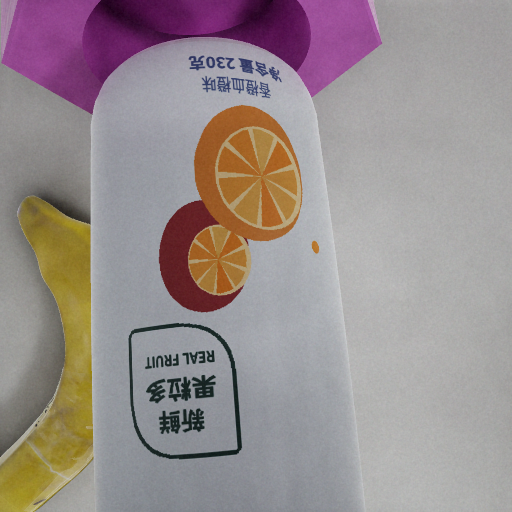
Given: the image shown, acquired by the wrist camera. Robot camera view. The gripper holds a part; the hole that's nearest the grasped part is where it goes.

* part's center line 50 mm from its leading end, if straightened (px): (227, 307)
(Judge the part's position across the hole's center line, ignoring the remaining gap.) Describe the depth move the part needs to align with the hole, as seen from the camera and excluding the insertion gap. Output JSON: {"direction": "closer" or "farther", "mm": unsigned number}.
{"direction": "closer", "mm": 2.8}
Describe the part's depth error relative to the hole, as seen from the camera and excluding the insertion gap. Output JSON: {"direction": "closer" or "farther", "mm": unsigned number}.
{"direction": "farther", "mm": 2.8}
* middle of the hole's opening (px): (200, 55)
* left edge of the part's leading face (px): (111, 101)
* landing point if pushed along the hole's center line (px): (200, 62)
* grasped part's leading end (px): (204, 96)
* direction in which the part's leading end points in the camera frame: [-0.09, -0.96, 0.26]
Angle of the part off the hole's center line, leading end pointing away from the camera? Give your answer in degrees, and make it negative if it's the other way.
2
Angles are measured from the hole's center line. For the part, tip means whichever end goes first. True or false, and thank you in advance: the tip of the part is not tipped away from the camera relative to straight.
False
